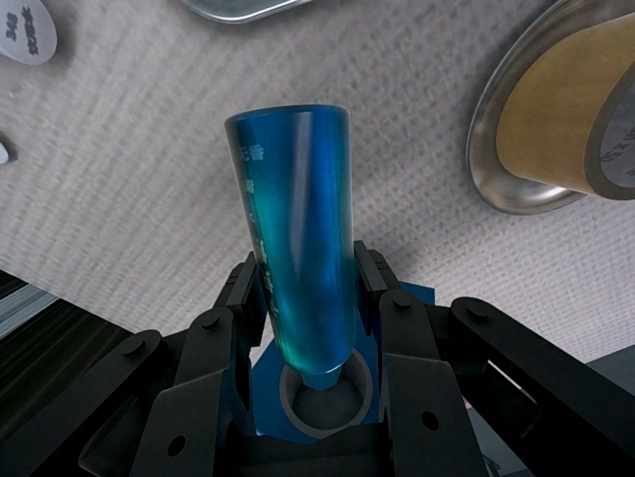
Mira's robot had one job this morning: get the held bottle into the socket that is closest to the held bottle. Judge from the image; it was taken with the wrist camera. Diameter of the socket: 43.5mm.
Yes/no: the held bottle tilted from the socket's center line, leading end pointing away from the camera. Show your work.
Leading end at (320, 368)
50 mm back along its center line: (311, 296)
If it were straight, that would be at (313, 303)
The difference has a component of 7.3 px away from the camera
At about 1.63 px/mm, that's 7.3 / 1.63 = 4.5 mm
Its tail end leans asin(4.5 / 50) = 5° that way, so its leading end points towards the camera
=> No
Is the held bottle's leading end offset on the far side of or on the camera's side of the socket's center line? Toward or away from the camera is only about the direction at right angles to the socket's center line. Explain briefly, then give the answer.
Leading end at (320, 368), socket at (325, 378)
Gap along the axis ≈ 2.2 mm
Pushed straight in, it lands at (320, 371)
Its miss has a component of 8.2 px away from the camera
Scale that way ≈ 1.91 px/mm
Offset = 8.2 / 1.91 = 4.3 mm
=> Far side
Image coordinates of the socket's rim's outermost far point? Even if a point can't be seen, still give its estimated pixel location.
(321, 342)
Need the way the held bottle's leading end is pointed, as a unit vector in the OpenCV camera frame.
[0.09, 0.91, 0.40]
